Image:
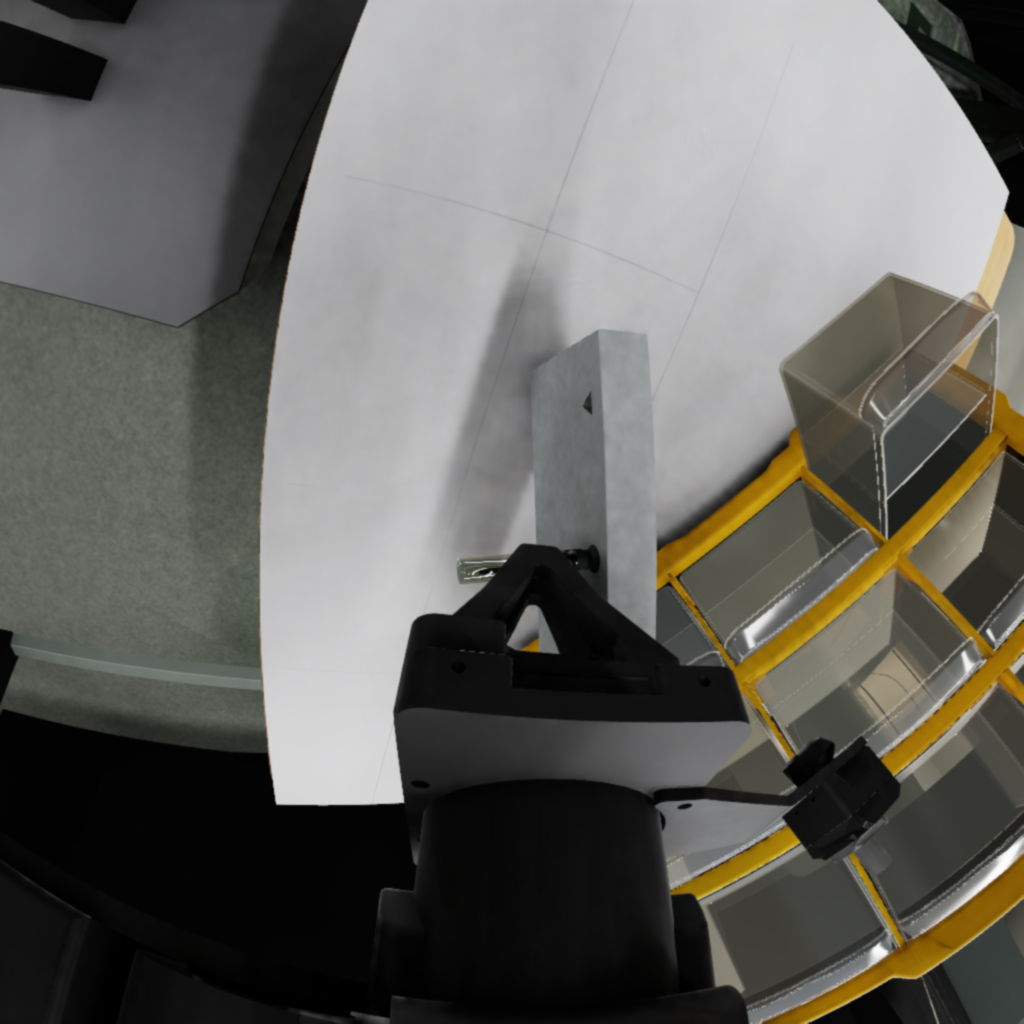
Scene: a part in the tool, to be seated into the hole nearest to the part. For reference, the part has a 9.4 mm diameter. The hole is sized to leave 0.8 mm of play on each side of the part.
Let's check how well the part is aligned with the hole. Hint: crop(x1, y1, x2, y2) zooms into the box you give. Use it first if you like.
crop(540, 510, 640, 610)
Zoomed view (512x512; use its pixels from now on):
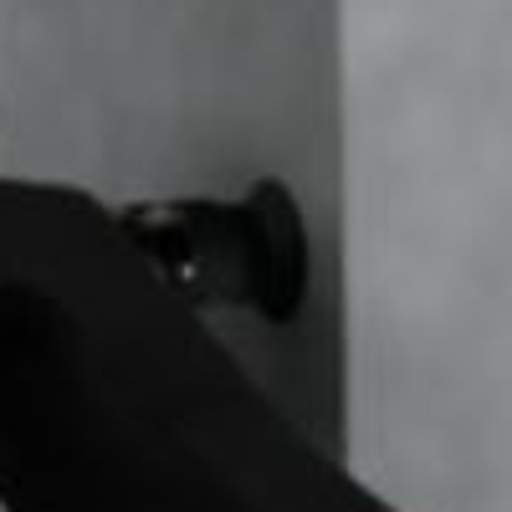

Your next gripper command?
Shift the part 2.4 mm nearer to the camera. Then slide it straight in.
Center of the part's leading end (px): (252, 253)
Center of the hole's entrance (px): (273, 250)
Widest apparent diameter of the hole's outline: 148 px
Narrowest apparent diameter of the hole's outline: 65 px
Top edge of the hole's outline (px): (266, 176)
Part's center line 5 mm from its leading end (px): (191, 259)
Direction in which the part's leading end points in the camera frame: [0.96, -0.06, 0.27]
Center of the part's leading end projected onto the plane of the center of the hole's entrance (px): (259, 253)
